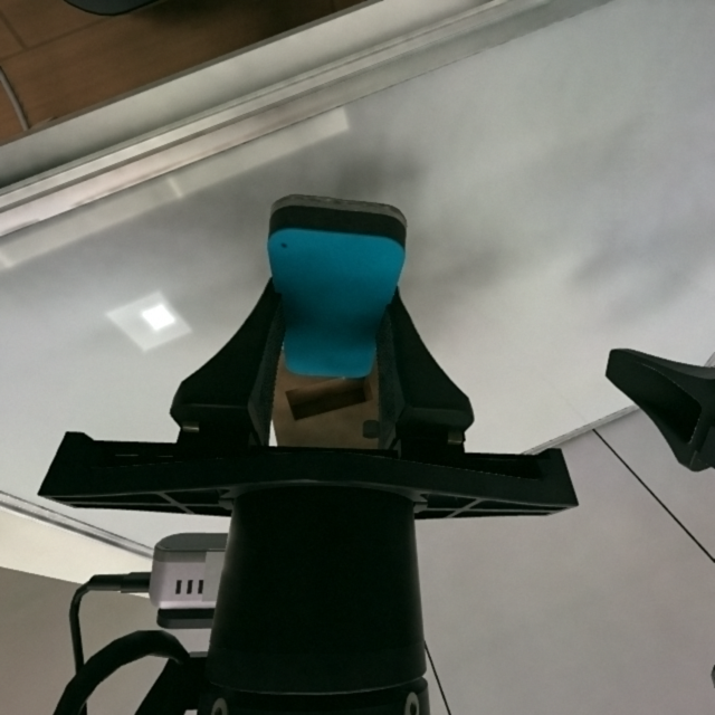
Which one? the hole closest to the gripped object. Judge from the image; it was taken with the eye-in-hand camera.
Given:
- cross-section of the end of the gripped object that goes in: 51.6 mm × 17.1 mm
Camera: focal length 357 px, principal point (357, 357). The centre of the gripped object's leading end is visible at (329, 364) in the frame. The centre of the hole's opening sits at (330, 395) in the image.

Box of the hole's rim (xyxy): [285, 371, 372, 418]
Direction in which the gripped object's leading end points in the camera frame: [-0.10, 0.48, 0.87]
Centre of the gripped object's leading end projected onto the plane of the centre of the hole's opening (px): (328, 378)

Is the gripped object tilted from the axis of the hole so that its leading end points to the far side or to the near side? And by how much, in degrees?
Near side, 1.6°

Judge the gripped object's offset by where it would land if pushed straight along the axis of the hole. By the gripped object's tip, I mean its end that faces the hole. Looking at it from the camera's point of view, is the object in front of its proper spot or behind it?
behind

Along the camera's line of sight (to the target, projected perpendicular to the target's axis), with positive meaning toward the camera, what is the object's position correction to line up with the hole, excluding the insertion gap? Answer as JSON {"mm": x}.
{"mm": 12.2}

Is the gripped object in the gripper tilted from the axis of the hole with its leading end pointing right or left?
Left

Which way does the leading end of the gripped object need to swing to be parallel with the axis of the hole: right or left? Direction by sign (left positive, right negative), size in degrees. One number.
-1.7

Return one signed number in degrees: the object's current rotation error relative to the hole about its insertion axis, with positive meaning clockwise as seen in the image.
18.5

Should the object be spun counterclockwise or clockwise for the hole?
Counterclockwise
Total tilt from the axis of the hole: 2.3°
